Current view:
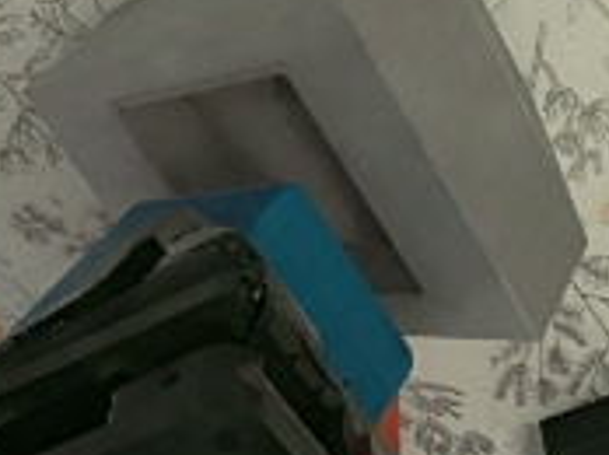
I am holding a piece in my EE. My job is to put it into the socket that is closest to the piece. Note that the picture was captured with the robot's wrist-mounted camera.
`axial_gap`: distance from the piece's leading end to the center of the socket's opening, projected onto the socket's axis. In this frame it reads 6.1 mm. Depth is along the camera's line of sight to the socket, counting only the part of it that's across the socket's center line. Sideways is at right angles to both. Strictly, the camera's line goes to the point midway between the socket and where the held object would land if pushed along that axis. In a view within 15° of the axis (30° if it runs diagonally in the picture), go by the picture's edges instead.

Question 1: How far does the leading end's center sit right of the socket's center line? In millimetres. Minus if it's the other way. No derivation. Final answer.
+14.1
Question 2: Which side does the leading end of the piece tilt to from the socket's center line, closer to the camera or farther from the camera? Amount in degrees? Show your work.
If it were straight, the piece would be seen about 62° from end-on
It's seen about 60° from end-on
Its back end leans 62 - 60 = 2° closer to the camera, so its leading end points farther from the camera
Answer: 2° farther
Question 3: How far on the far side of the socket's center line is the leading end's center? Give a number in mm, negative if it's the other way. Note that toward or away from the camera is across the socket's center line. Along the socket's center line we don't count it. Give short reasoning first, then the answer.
Leading end at [277, 274], socket at [264, 199]
Gap along the axis ≈ 6.1 mm
Pushed straight in, it lands at [290, 258]
Its miss has a component of 29.4 px farther from the camera
Scale that way ≈ 2.05 px/mm
Offset = 29.4 / 2.05 = 14.3 mm
Answer: +14.3
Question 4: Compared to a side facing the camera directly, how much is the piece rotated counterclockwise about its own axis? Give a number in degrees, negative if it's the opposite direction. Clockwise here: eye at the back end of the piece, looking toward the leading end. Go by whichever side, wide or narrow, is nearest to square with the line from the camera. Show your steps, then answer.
Across its leading end, its midline runs from [217, 188] to [332, 351]
Square to the camera, that would run from [190, 205] to [366, 342]
So it's rolled about 31° clockwise
Answer: -31
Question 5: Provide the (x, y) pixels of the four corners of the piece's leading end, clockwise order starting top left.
[148, 197], [301, 178], [419, 355], [259, 346]
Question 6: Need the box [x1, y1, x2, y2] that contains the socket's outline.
[118, 72, 426, 295]
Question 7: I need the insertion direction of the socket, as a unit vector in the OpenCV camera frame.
[0.53, -0.55, 0.65]
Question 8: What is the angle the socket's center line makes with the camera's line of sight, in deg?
59
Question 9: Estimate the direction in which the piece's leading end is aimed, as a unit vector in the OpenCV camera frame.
[0.53, -0.53, 0.67]
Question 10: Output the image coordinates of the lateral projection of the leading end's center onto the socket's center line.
[249, 216]
